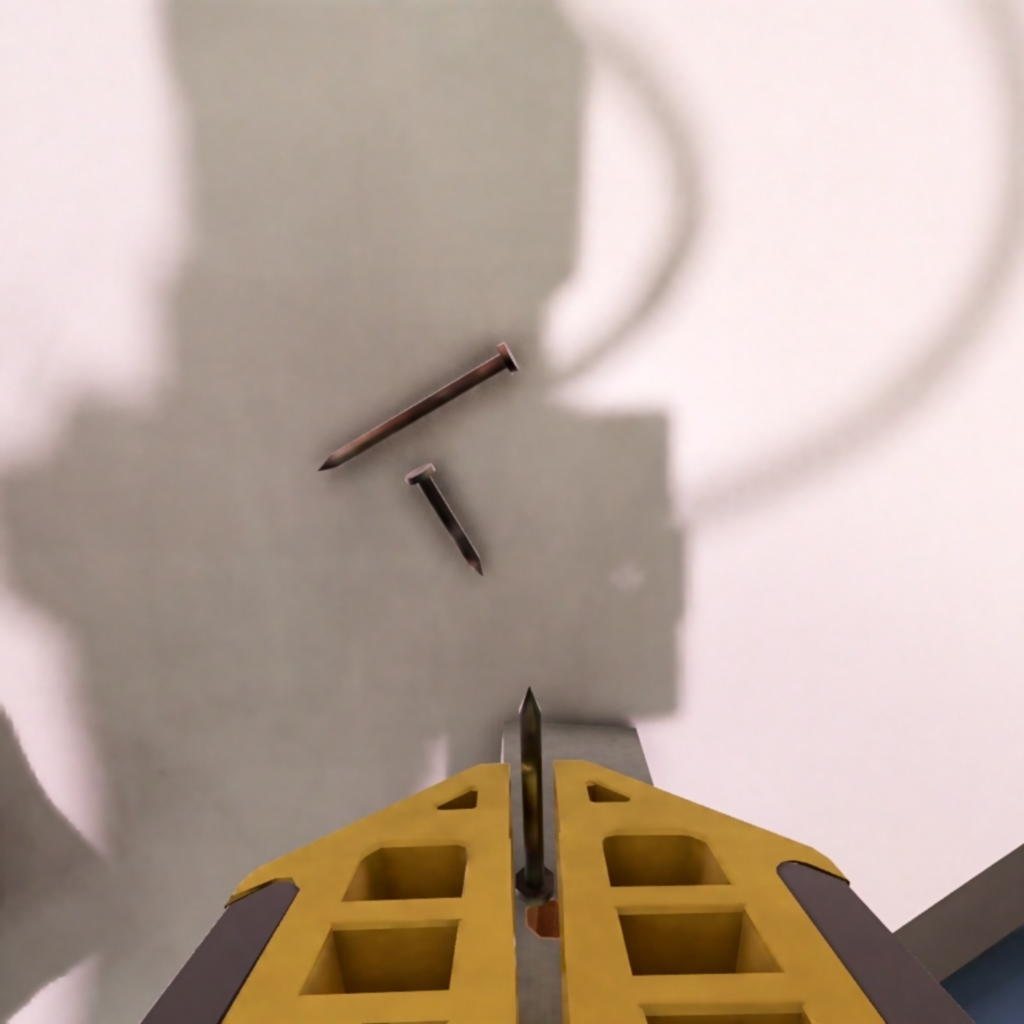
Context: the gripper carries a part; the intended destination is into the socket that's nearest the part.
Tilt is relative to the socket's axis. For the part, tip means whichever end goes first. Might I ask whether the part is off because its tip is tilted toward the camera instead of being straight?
No
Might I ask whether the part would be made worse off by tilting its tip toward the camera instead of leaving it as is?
No
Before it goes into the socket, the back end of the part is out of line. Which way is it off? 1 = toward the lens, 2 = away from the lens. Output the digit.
1
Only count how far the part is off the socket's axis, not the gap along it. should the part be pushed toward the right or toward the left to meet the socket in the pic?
toward the right
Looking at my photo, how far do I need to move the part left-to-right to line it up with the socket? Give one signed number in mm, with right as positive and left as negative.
+2.4 mm
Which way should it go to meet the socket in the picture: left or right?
Right
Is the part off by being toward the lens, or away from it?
Toward the lens, 2.0 mm.
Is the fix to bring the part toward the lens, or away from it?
Away from the lens, 2.0 mm.
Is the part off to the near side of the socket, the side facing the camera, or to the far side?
near
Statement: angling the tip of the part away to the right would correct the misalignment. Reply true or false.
false
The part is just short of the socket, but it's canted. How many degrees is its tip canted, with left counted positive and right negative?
-5°
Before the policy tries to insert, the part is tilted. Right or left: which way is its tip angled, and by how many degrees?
Right, 5 degrees
